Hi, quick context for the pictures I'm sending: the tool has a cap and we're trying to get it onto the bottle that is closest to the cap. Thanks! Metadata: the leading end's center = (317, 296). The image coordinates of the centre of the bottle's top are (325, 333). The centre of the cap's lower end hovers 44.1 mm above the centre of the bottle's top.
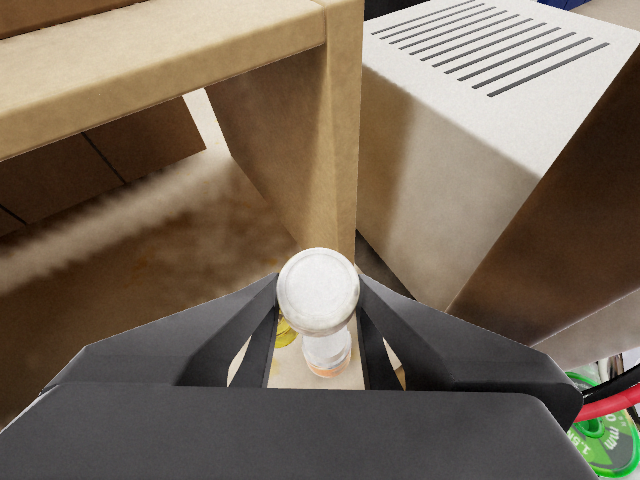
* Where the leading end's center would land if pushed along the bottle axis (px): (324, 331)
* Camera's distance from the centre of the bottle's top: 16.1 cm
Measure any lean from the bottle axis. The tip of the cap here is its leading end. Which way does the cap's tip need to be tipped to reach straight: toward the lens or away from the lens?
Toward the lens, by 7°.
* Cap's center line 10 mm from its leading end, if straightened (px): (315, 285)
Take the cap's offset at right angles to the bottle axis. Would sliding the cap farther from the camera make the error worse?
Yes
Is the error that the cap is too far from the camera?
Yes
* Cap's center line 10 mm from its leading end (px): (318, 288)
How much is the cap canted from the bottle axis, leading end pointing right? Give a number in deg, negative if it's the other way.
-4
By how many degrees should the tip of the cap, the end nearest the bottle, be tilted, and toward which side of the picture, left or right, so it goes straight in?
4° to the right
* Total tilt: 8°
